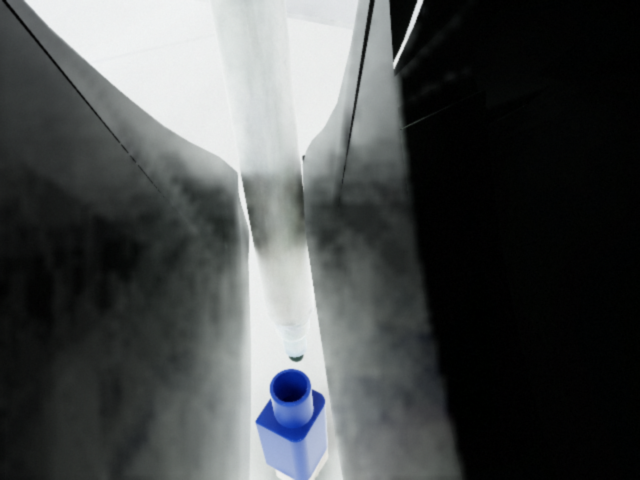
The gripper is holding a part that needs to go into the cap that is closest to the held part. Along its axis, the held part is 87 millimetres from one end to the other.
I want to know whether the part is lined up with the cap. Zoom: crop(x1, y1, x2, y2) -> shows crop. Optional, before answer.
crop(190, 270, 380, 460)
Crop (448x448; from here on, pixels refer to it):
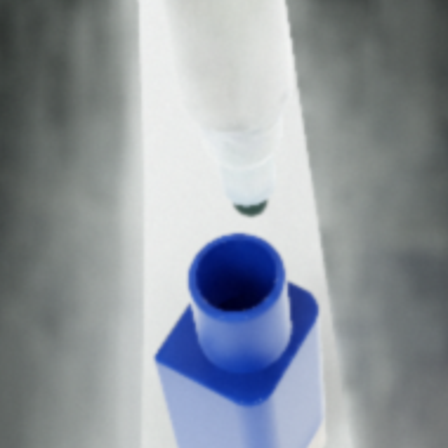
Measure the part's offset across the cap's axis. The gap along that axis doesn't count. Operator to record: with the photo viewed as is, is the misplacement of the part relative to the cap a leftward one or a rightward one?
Rightward
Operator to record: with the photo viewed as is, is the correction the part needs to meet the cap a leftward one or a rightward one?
Leftward
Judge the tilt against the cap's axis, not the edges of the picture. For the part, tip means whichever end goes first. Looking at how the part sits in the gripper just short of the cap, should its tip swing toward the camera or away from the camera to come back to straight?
Its tip should swing 5° away from the camera.
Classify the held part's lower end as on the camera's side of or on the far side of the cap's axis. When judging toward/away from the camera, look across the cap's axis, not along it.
Far side
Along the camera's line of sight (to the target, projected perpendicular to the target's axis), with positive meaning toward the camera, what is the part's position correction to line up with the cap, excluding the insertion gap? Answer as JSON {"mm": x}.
{"mm": 1.8}
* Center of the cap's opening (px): (236, 274)
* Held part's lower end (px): (252, 209)
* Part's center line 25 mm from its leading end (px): (224, 7)
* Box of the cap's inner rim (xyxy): [196, 239, 276, 311]
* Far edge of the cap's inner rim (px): (231, 239)
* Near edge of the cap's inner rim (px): (240, 311)
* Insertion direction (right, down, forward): [0.04, 0.70, 0.72]
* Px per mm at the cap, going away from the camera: 9.7
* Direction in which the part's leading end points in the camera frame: [0.06, 0.75, 0.66]
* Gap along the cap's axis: 0.0075 m
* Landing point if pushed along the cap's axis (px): (258, 254)
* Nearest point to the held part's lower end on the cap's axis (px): (229, 230)
